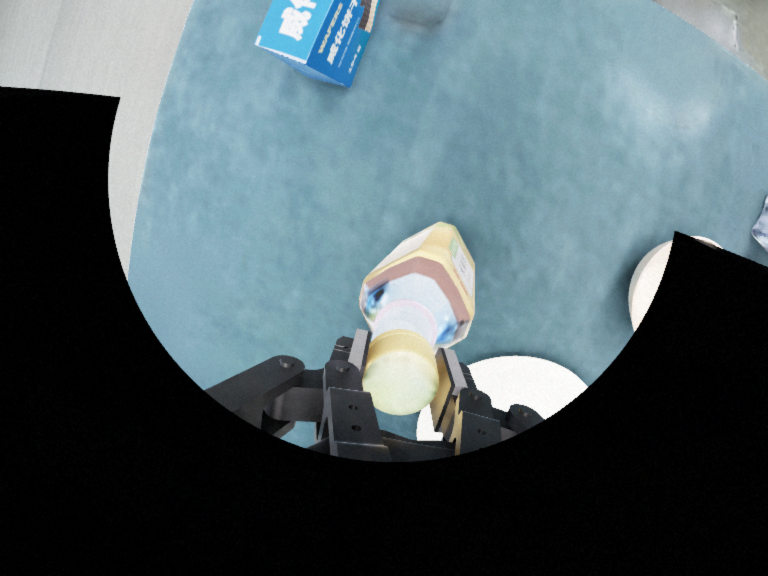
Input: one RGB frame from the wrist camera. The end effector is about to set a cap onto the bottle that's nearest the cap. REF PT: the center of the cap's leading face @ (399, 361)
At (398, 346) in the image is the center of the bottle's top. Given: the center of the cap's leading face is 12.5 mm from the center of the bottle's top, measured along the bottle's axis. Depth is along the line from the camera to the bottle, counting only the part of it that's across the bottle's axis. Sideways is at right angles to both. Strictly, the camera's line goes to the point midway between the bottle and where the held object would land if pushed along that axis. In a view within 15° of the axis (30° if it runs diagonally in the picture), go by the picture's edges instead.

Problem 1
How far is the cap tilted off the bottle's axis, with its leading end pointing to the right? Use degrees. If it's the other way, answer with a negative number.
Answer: -11.6

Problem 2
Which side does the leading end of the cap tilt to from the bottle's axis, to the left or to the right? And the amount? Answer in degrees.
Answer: Left, 11.6 degrees
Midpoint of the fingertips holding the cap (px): (400, 364)
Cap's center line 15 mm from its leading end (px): (400, 377)
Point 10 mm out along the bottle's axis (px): (393, 355)
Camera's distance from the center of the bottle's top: 18.9 cm
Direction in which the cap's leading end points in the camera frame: [0.02, -0.29, 0.96]
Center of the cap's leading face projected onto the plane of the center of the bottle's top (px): (404, 349)
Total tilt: 12.3 degrees
